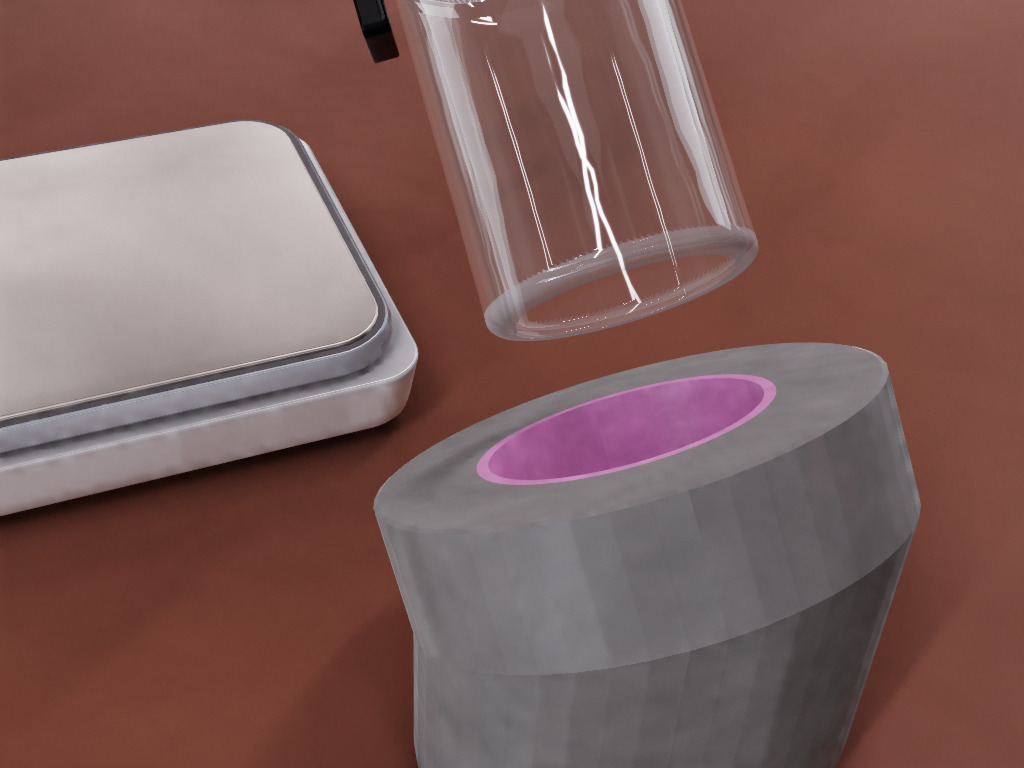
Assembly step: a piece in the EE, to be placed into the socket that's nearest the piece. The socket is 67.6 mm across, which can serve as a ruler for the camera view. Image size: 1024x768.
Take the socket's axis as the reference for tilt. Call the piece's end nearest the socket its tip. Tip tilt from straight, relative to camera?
21° toward the camera.
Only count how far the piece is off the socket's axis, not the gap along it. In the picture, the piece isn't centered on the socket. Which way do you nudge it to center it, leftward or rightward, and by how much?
Leftward, 8 mm
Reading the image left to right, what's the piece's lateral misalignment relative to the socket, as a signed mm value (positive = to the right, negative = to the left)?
+8 mm
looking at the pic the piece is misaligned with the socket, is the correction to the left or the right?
to the left
